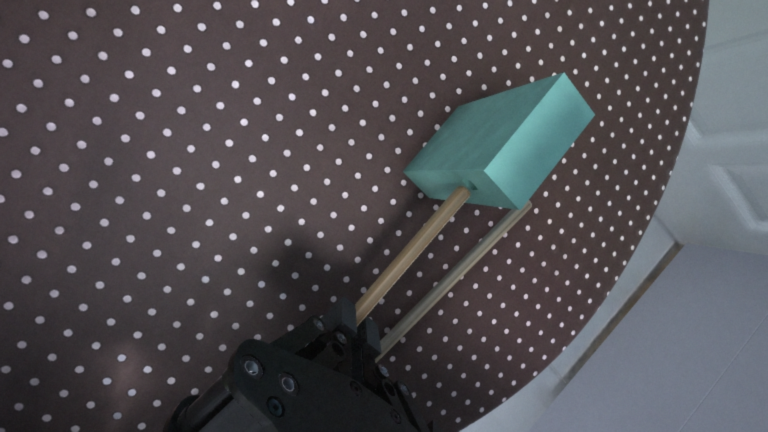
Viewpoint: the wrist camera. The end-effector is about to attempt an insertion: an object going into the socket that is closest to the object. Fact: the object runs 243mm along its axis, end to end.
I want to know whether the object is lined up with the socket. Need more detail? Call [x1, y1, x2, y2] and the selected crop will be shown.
[410, 140, 510, 240]
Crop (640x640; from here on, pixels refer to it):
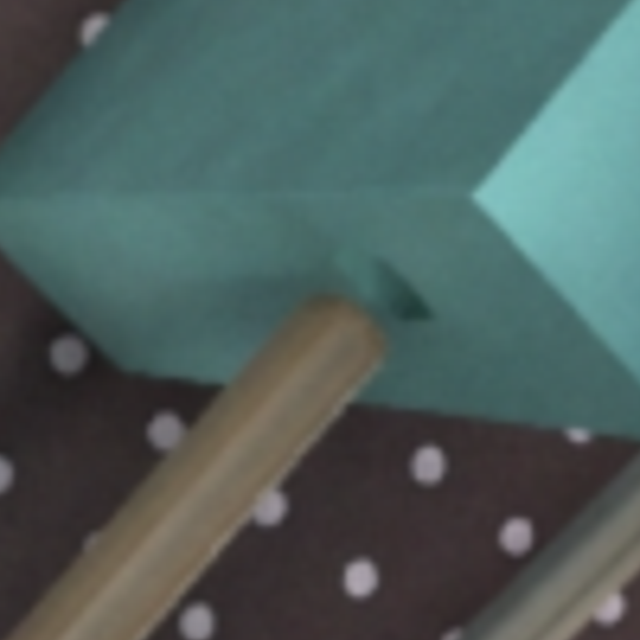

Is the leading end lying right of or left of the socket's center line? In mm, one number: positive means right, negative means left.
0.0

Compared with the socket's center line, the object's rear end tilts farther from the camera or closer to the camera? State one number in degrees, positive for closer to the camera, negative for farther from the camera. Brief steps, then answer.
If it were straight, the object would be seen about 71° from end-on
It's seen about 75° from end-on
Its rear end leans 75 - 71 = 4° farther from the camera, so its leading end points closer to the camera
=> -4

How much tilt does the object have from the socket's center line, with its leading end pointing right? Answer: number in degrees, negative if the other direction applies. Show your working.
Leading end at (357, 312)
20 mm back along its center line: (159, 541)
If it were straight, that would be at (168, 544)
The difference has a component of 8.8 px left
At about 15.56 px/mm, that's 8.8 / 15.56 = 0.6 mm
Its rear end leans asin(0.6 / 20) = 2° that way, so its leading end points right
=> 2

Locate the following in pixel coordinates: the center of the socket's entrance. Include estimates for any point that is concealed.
(381, 284)

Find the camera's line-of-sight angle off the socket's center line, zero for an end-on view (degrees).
71

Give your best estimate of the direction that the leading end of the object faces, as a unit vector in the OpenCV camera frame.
[0.66, -0.75, 0.07]

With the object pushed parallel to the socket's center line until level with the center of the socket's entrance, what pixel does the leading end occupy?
(375, 291)
